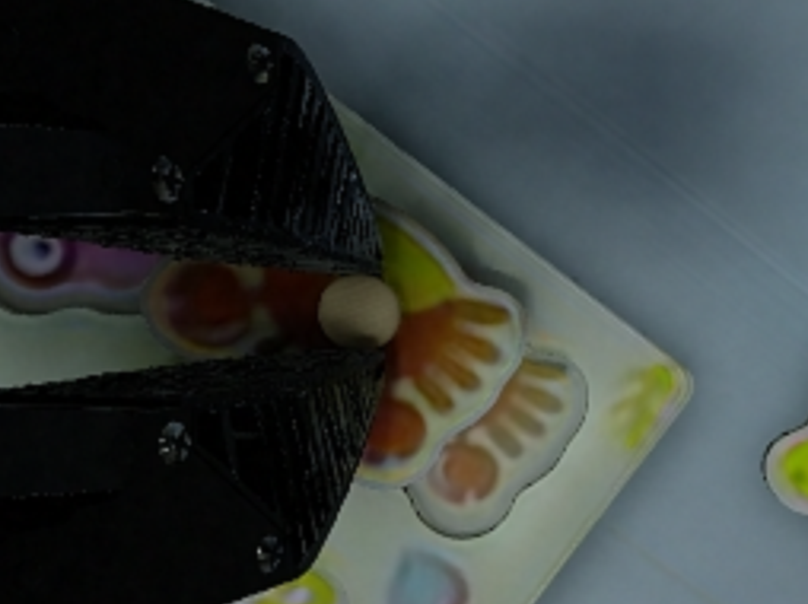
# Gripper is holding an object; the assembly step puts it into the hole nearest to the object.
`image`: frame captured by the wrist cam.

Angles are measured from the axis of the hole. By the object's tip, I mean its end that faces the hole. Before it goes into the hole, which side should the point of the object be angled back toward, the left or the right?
It should be angled back toward the right.
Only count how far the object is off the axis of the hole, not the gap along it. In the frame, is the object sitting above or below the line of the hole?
Above
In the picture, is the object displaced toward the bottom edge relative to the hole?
No
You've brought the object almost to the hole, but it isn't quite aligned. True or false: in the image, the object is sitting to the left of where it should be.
True
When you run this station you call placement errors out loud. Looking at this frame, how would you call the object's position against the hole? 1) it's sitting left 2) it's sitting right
1
